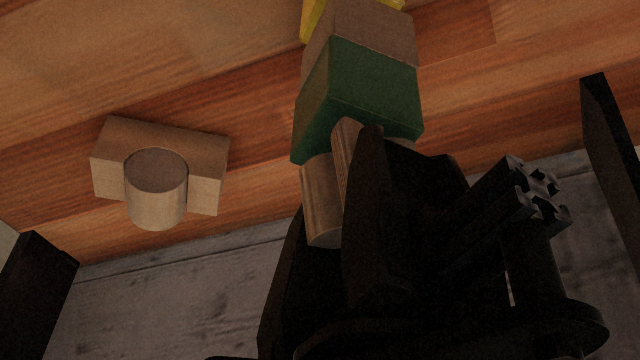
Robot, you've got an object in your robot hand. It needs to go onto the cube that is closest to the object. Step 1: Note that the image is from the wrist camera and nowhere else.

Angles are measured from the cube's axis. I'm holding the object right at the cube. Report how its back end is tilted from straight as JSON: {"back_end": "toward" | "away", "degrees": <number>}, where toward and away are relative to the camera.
{"back_end": "away", "degrees": 4}

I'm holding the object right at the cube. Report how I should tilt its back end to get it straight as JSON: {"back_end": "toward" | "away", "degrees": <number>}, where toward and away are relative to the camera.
{"back_end": "toward", "degrees": 4}

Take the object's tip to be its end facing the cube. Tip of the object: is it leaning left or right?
Left.

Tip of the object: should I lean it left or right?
Right.

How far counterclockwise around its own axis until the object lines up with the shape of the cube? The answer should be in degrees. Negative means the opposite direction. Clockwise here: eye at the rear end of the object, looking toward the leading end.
7
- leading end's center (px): [355, 156]
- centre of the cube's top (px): [354, 148]
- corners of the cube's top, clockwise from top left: [328, 93], [427, 130], [376, 192], [287, 164]
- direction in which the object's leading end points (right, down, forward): [-0.12, -0.79, 0.61]
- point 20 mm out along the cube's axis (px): [355, 203]
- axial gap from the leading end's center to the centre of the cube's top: 4 mm
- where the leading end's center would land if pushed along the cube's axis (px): [355, 146]
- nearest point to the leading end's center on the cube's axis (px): [354, 157]
